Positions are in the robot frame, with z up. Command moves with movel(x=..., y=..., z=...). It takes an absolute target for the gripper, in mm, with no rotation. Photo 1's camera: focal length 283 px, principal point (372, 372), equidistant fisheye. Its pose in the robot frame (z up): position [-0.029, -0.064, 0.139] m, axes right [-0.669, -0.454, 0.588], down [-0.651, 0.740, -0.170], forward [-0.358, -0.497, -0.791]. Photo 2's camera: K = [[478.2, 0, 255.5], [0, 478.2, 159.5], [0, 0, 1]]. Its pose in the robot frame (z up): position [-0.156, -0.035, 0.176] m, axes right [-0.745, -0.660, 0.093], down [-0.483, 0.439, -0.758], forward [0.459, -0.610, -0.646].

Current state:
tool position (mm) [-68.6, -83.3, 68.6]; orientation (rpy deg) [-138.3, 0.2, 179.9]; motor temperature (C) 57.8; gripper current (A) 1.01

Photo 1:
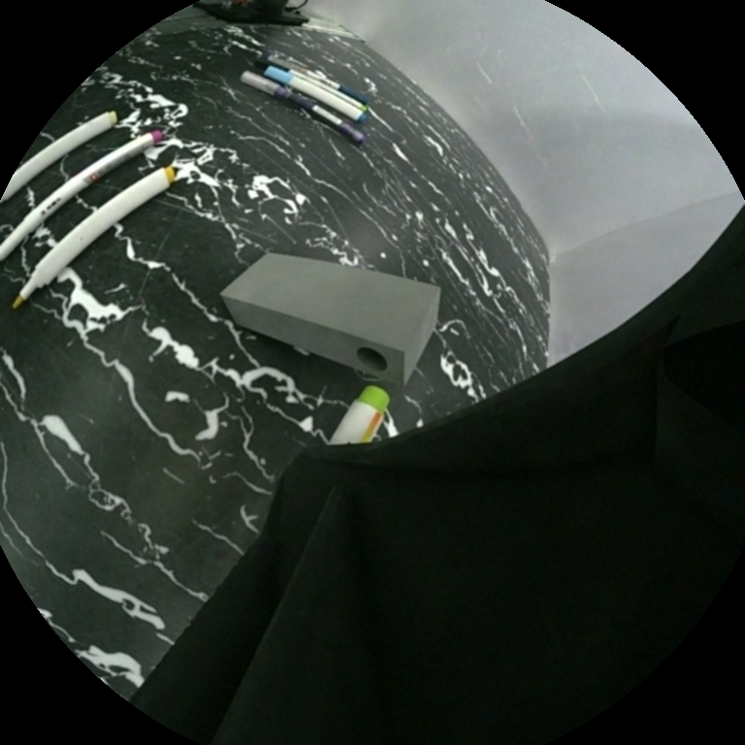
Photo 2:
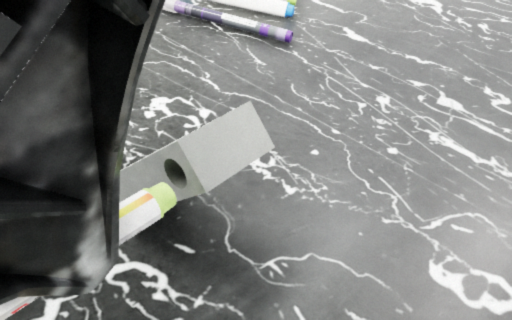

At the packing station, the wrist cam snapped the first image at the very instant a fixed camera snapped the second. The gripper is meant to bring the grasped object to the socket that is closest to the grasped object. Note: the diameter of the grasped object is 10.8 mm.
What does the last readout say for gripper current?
1.01 A
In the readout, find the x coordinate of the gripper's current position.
-68.6 mm
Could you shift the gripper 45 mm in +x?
movel(x=-23.6, y=-83.3, z=68.6)
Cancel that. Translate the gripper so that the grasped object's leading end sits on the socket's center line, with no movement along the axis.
movel(x=-61.2, y=-83.3, z=66.5)
